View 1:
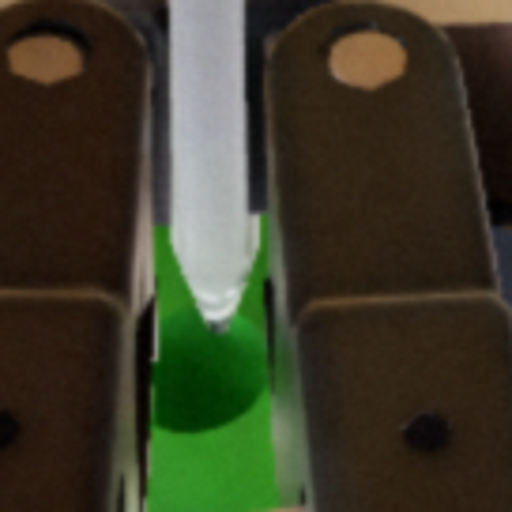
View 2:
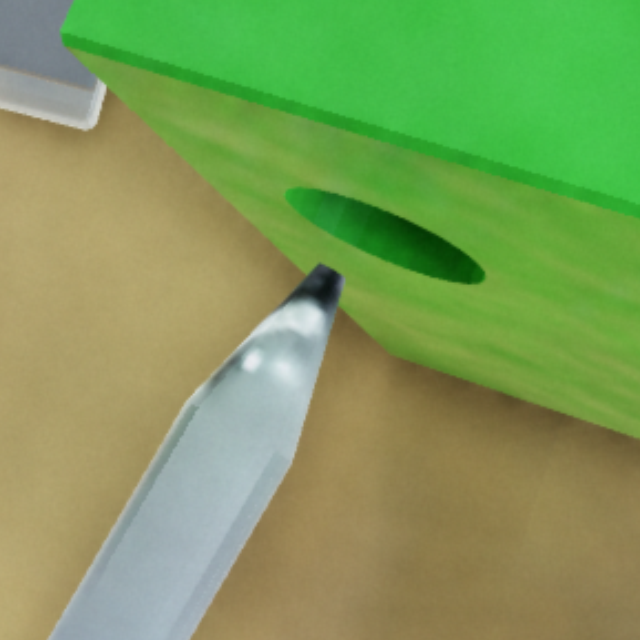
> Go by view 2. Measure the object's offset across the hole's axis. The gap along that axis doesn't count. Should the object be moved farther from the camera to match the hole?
No
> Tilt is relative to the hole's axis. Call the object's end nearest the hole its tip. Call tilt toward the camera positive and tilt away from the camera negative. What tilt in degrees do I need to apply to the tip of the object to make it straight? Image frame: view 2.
-5°
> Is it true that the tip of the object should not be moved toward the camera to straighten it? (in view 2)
Yes
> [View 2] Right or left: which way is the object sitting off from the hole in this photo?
left
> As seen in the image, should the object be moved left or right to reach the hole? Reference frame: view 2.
Right
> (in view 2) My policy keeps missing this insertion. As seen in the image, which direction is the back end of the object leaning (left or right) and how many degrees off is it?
Left, 7 degrees
